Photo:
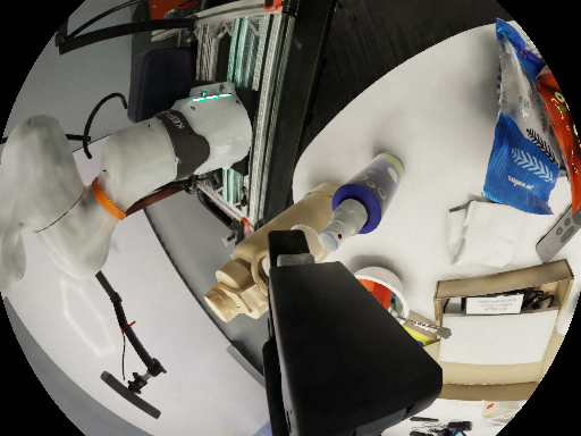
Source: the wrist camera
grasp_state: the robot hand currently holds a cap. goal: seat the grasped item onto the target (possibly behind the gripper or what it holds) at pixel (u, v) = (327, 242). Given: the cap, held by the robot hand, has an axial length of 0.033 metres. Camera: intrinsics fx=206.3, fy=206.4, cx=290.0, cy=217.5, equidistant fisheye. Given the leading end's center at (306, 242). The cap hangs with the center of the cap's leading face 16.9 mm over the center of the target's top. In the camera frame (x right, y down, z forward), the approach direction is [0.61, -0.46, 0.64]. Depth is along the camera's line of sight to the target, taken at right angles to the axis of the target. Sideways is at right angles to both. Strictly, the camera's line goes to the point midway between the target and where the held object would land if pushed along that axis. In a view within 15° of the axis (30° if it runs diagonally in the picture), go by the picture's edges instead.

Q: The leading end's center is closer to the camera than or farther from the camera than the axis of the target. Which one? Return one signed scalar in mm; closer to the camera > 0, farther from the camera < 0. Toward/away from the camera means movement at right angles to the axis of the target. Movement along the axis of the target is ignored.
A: 3.8
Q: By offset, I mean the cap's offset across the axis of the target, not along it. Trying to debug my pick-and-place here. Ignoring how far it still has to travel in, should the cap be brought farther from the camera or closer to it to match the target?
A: Farther
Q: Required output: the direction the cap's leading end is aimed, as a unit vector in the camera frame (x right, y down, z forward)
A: [0.60, -0.47, 0.65]
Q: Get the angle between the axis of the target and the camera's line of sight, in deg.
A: 47 degrees
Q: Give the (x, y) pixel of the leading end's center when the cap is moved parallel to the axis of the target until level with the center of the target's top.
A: (319, 229)
